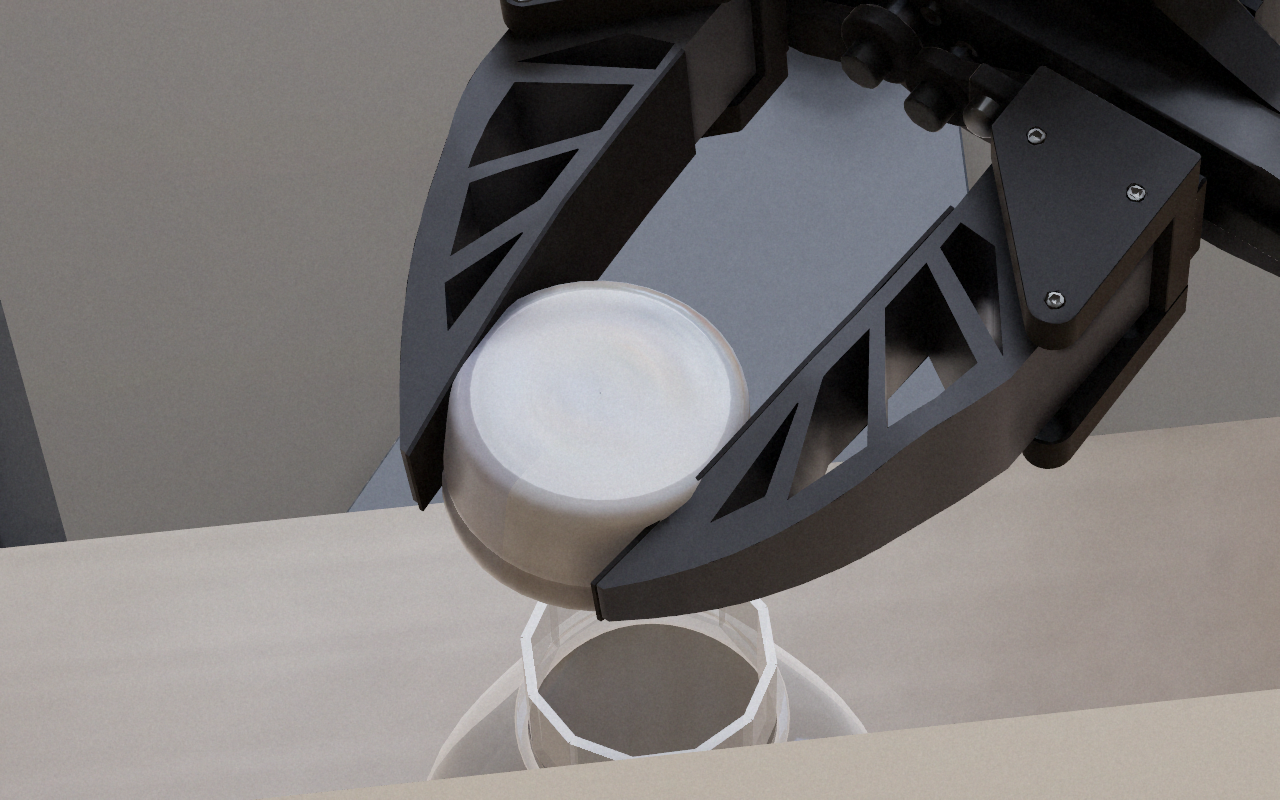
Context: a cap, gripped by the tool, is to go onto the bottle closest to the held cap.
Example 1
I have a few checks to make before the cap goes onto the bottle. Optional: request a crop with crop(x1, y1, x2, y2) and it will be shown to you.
crop(330, 170, 960, 800)
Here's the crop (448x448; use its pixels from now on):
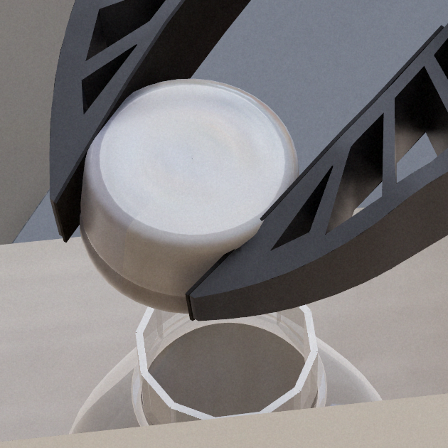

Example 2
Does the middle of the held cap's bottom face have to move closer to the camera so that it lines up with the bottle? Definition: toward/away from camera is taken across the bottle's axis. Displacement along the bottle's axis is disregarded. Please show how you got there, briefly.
Bottom at x=189, y=223, bottle at x=227, y=341
Gap along the axis ≈ 27.0 mm
Pushed straight on, it lands at x=193, y=294
Its miss has a component of 48.3 px farther from the camera
Scale that way ≈ 4.51 px/mm
Offset = 48.3 / 4.51 = 10.7 mm
So: yes

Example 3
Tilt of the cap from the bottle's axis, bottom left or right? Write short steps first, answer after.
Bottom at x=189, y=223
20 mm back along its center line: x=192, y=161
If it were straight, that would be at x=186, y=166
The difference has a component of 5.8 px right
At about 5.52 px/mm, that's 5.8 / 5.52 = 1.1 mm
Its rear end leans asin(1.1 / 20) = 3° that way, so its bottom points left
So: left

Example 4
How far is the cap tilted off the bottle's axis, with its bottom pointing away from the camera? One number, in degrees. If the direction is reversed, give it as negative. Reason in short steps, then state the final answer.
If it were straight, the cap would be seen about 31° from end-on
It's seen about 35° from end-on
Its rear end leans 35 - 31 = 4° farther from the camera, so its bottom points closer to the camera
So: -4
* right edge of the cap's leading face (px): x=299, y=222
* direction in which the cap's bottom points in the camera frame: [-0.03, 0.59, 0.81]
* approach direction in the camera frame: [0.02, 0.53, 0.85]
